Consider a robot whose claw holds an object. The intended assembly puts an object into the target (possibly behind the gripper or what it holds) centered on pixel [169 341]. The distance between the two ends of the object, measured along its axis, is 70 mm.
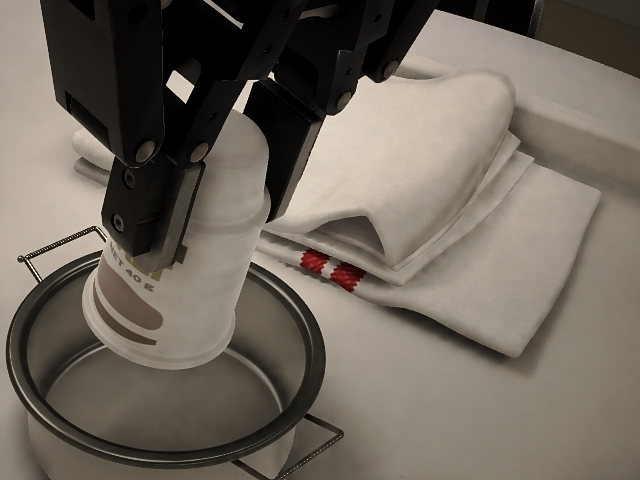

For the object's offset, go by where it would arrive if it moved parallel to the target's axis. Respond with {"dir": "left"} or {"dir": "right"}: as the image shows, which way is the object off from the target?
{"dir": "left"}

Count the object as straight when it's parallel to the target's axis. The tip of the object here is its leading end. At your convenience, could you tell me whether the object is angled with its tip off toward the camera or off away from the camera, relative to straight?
Away

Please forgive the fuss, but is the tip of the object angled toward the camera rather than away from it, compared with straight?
No

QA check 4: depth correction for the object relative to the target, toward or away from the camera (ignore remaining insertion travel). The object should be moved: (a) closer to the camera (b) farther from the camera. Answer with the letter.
b

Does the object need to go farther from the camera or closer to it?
Farther from the camera, by 8 mm.

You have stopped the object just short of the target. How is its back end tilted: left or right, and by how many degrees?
Right, 10°

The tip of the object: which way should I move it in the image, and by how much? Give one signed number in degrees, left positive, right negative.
-10°

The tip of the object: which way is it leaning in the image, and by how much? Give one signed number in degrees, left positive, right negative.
10°
